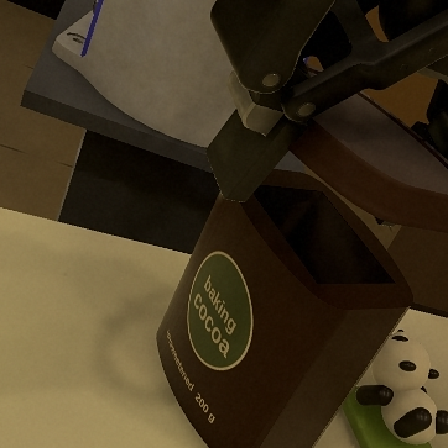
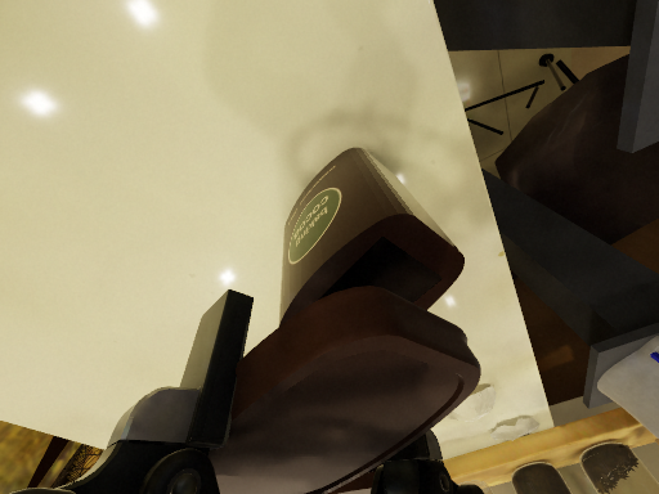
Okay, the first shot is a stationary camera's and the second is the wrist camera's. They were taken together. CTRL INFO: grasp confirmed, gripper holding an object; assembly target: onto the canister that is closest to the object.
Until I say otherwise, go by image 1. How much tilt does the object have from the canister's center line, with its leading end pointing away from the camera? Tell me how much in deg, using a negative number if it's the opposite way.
-6
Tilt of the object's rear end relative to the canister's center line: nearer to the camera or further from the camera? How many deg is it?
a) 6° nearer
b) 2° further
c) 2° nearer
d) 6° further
d
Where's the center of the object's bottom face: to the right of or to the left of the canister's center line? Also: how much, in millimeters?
6.5 mm left
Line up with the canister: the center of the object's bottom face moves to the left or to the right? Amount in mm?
6.5 mm right
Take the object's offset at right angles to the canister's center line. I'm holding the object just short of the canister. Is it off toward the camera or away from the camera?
It's off toward the camera.
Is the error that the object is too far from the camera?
No
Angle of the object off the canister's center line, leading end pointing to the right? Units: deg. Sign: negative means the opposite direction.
0
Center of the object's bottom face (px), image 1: (345, 150)
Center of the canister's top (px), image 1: (319, 232)
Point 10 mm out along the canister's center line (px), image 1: (330, 213)
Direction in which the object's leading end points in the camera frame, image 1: [-0.47, 0.78, 0.42]
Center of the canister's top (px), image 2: (367, 301)
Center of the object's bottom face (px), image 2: (318, 403)
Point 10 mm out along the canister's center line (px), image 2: (371, 317)
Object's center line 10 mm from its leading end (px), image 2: (324, 436)
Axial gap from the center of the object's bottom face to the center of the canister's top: 47.4 mm
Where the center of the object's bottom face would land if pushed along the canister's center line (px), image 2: (311, 300)
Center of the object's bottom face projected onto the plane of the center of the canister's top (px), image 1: (290, 253)
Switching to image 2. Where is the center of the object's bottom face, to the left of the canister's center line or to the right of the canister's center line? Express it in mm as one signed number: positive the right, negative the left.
-26.5
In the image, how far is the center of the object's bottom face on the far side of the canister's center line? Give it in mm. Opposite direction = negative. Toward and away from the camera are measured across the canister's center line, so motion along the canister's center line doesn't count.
-8.0
